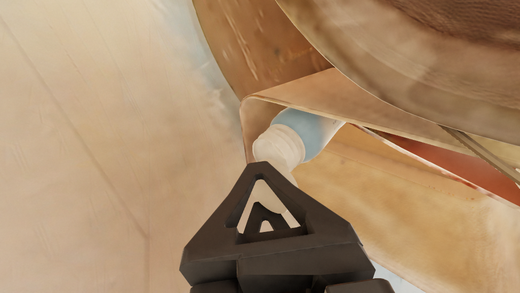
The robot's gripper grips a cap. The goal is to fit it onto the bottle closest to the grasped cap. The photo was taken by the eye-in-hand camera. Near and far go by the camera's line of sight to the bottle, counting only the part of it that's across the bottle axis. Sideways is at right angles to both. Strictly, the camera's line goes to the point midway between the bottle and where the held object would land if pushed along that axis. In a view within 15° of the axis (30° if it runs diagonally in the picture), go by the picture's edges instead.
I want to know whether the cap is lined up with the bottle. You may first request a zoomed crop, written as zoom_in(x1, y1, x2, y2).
zoom_in(200, 110, 330, 240)
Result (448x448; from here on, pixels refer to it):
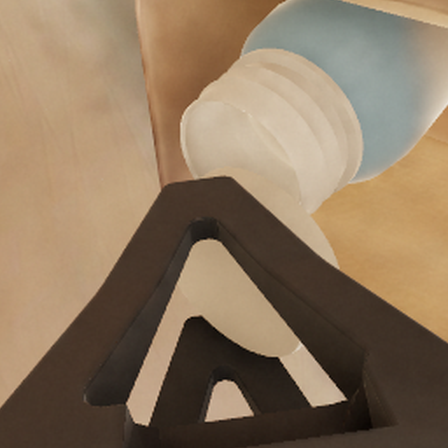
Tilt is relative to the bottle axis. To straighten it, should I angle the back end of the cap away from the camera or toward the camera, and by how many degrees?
Toward the camera, 2 degrees
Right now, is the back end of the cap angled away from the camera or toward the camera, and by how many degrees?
Away from the camera, 2 degrees
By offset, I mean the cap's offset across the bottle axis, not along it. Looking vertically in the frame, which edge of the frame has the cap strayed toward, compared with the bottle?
The bottom edge
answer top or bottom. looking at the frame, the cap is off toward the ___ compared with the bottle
bottom
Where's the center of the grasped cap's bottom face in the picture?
[263, 244]
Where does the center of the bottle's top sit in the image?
[237, 168]
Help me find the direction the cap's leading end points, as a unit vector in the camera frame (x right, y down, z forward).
[0.66, -0.49, 0.57]
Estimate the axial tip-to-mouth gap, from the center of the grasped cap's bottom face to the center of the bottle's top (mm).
2.2
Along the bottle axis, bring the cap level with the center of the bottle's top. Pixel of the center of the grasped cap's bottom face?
[269, 238]
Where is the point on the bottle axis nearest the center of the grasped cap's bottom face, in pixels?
[231, 173]
